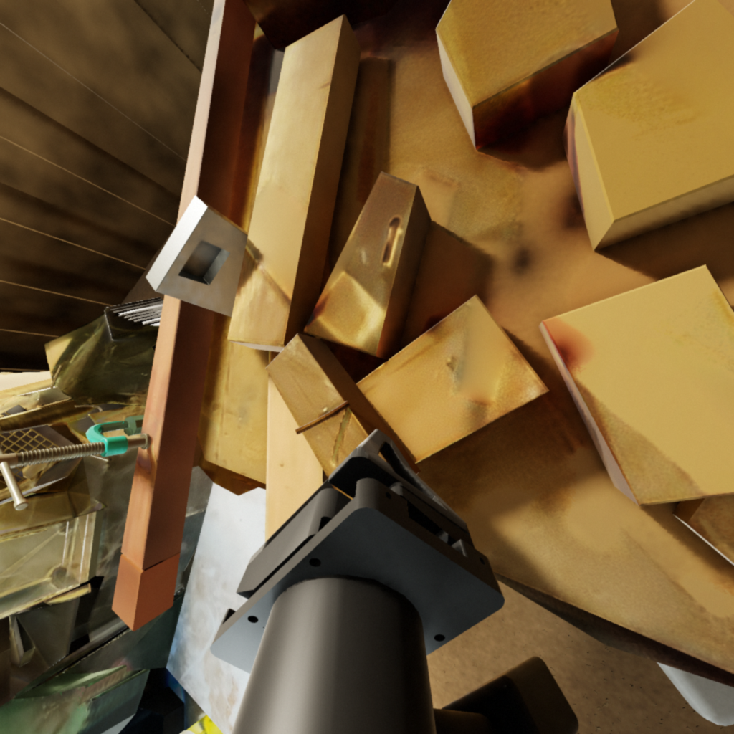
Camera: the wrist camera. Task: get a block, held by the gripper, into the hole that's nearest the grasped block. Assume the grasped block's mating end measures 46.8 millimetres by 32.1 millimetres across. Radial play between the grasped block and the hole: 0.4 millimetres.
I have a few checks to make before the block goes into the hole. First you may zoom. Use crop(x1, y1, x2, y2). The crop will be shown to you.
crop(150, 200, 430, 480)
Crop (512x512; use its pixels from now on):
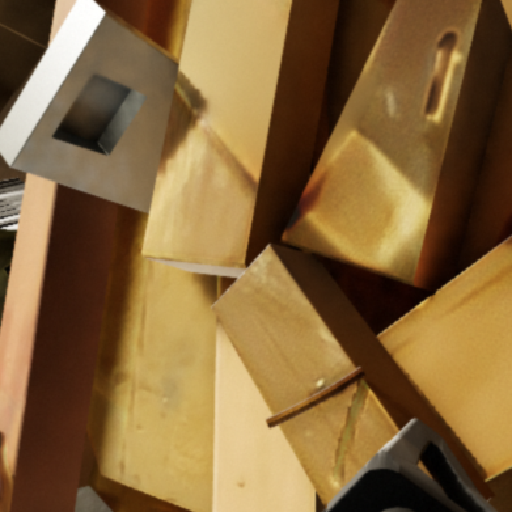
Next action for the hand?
Tilt the block's back end 8° right, pivoting on its leading end. Move the block 7.0 mm left and 9.3 mm to the near side. Then guide it straight in.
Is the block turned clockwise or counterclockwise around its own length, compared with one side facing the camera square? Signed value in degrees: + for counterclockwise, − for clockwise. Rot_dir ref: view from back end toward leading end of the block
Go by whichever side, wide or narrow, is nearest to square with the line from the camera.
27
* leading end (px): (264, 280)
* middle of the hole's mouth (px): (101, 116)
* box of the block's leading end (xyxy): [210, 243, 315, 312]
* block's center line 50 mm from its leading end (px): (313, 359)
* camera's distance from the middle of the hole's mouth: 35.4 cm
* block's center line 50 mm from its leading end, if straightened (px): (327, 350)
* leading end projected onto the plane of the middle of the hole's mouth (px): (121, 120)
